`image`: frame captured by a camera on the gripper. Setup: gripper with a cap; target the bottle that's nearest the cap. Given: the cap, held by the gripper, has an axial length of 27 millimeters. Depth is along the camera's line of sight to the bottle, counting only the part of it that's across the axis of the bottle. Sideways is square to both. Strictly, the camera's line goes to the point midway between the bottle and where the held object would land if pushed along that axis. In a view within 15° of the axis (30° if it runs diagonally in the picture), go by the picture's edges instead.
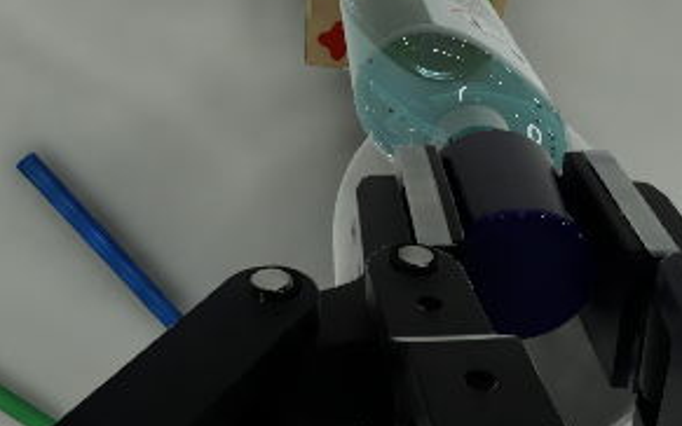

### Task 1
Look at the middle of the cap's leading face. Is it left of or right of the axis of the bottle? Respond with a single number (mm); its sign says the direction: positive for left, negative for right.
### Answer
0
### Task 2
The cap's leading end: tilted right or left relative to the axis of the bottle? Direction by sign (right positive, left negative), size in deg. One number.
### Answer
2
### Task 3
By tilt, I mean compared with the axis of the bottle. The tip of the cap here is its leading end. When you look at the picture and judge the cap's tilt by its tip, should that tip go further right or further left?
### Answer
The tip should go further left.
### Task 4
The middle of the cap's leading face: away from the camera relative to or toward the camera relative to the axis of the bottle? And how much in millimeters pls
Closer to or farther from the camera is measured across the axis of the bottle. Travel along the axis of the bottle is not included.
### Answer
Toward, 1 mm
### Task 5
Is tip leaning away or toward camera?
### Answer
toward
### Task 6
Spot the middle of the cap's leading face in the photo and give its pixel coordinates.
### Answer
(488, 188)
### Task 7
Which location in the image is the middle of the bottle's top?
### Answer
(471, 141)
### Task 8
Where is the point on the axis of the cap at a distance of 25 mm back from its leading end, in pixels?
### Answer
(516, 274)
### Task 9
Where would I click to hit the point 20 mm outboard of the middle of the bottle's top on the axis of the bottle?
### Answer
(490, 188)
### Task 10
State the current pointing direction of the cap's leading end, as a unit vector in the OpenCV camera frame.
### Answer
[0.00, -0.49, 0.87]
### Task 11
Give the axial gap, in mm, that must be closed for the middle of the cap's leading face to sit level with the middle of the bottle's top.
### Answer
21 mm
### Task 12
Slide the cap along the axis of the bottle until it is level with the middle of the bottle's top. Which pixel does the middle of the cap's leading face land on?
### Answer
(468, 138)
